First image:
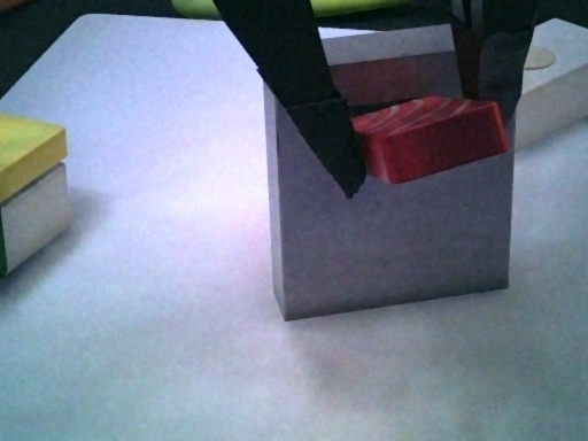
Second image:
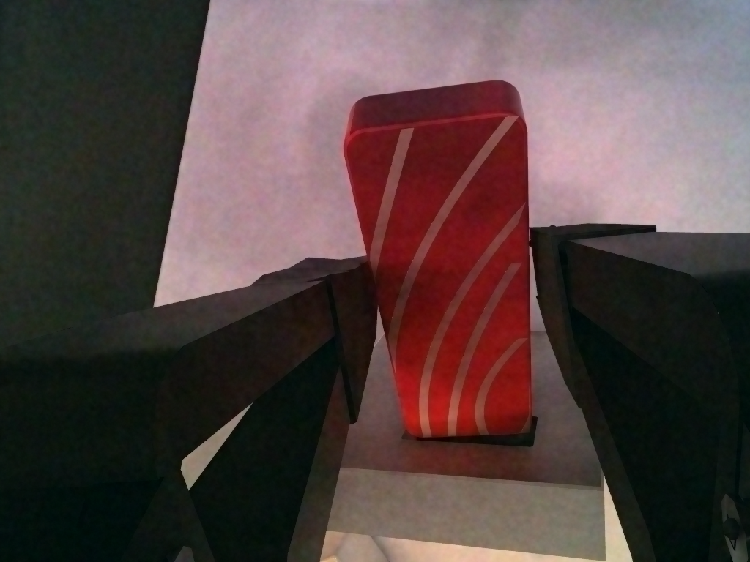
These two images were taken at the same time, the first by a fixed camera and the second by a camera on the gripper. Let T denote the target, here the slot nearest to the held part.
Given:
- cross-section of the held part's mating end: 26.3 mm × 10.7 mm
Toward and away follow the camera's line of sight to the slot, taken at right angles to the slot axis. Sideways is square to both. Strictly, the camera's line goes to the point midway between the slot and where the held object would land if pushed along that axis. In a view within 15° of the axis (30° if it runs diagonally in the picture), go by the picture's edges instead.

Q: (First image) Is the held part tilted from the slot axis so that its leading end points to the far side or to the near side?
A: far side
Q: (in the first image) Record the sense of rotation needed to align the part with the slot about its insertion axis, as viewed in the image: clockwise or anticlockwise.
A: clockwise
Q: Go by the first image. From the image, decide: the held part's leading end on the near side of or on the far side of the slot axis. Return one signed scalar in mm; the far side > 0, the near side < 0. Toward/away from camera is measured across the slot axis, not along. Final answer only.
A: 1
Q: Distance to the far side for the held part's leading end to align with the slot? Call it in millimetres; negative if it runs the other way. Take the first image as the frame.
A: -1
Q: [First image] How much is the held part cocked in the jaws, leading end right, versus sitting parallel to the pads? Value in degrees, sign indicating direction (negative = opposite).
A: -1
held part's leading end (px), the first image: (384, 130)
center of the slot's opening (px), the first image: (381, 124)
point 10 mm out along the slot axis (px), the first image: (392, 141)
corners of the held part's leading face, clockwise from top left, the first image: (332, 123), (425, 96), (436, 136), (343, 164)
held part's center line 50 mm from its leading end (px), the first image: (422, 138)
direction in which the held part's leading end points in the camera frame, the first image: [-0.11, -0.10, 0.99]
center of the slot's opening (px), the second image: (469, 427)
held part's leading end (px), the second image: (468, 416)
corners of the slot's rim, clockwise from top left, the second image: (414, 411), (537, 416), (533, 447), (400, 439)
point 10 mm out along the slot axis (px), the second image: (466, 386)
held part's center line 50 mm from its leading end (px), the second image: (447, 238)
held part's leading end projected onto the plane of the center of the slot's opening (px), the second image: (469, 426)
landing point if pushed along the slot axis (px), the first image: (382, 126)
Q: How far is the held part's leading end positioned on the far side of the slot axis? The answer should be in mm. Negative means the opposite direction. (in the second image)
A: 1
